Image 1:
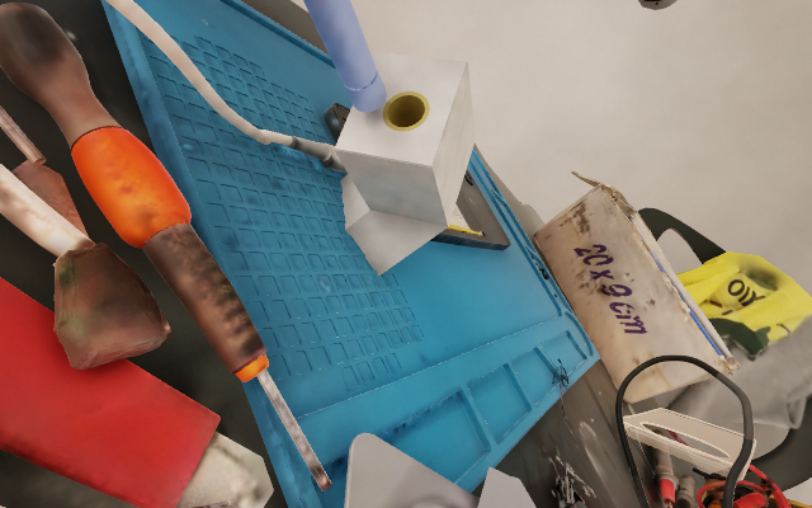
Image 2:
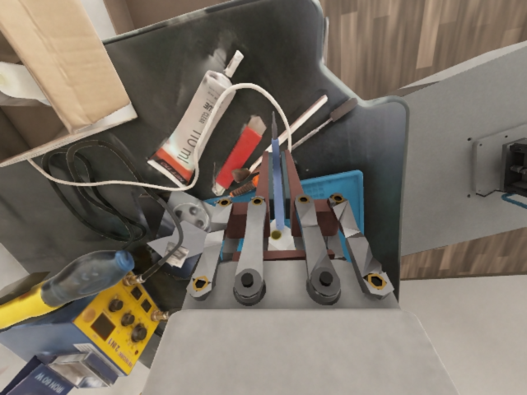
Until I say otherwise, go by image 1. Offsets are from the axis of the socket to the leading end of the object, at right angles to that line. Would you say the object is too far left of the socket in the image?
Yes
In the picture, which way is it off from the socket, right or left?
left
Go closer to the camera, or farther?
Closer.
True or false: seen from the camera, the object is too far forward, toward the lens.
False
